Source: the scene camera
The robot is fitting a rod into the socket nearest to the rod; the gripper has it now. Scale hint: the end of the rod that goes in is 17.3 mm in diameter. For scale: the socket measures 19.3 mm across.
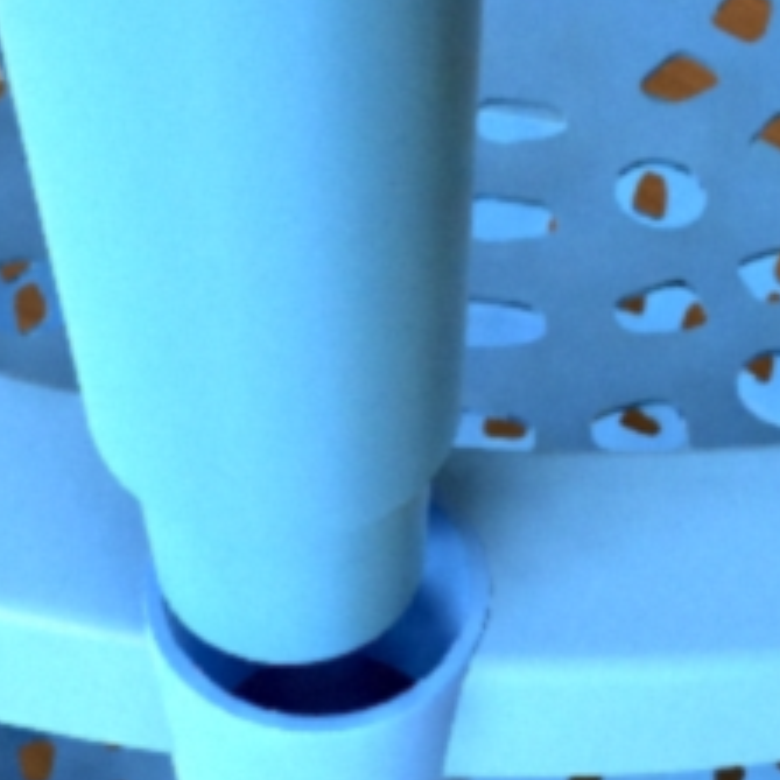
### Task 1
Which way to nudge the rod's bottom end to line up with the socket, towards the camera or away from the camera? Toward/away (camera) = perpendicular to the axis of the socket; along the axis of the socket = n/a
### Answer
Towards

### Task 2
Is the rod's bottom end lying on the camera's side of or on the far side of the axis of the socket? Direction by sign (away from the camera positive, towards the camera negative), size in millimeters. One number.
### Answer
2

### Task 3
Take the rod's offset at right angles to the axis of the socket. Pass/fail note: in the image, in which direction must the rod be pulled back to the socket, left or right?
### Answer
Right

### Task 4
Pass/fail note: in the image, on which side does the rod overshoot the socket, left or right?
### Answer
Left

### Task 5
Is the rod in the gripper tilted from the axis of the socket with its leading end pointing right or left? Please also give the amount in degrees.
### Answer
1° right

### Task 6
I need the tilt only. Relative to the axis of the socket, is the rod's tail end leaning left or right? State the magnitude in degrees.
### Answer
1° left

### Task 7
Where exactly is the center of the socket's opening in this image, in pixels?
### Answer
(320, 583)

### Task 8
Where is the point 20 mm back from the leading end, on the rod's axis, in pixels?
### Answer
(277, 375)

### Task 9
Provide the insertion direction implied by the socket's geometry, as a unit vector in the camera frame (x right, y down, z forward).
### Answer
[-0.21, 0.52, 0.83]

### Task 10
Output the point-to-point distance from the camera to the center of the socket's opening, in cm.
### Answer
13.8 cm

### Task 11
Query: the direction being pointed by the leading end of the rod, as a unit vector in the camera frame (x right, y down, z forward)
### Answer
[-0.20, 0.51, 0.84]

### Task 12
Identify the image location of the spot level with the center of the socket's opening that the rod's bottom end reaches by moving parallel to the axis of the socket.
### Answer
(293, 565)

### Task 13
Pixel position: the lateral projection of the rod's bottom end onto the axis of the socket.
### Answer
(320, 572)
